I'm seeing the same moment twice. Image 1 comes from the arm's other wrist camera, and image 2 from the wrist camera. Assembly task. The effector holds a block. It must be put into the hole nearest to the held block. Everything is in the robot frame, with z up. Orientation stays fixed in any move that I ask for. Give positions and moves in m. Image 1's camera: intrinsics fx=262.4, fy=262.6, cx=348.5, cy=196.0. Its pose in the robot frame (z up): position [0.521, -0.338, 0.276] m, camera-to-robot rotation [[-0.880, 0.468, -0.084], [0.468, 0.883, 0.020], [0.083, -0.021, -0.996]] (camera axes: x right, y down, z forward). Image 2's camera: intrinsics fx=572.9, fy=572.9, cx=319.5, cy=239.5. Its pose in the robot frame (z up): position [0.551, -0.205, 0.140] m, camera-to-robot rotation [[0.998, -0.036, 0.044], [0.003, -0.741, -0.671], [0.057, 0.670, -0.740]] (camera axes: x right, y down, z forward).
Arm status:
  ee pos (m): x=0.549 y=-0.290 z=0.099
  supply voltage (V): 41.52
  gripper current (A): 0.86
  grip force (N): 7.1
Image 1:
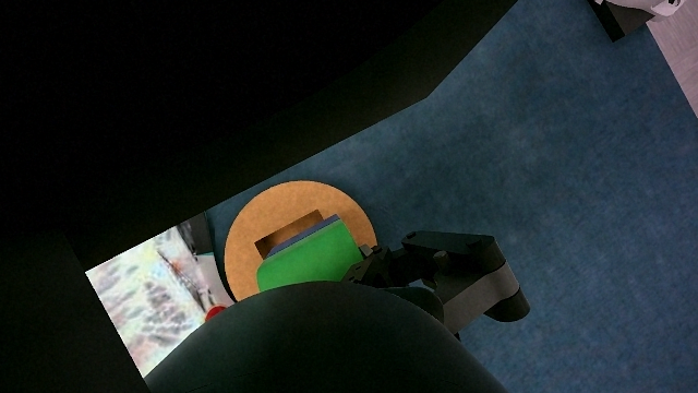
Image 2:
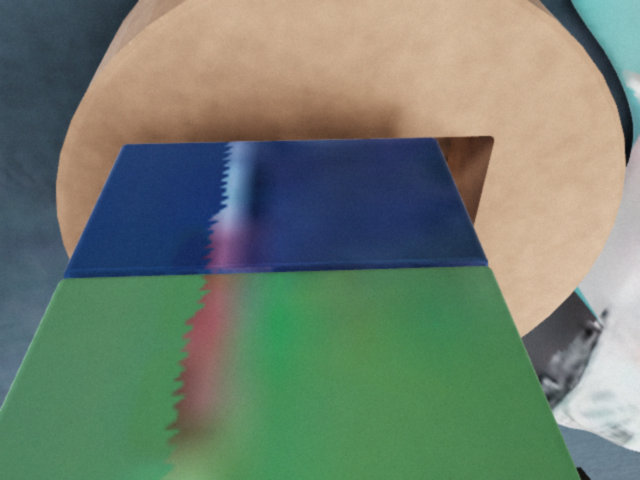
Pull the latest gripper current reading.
0.86 A
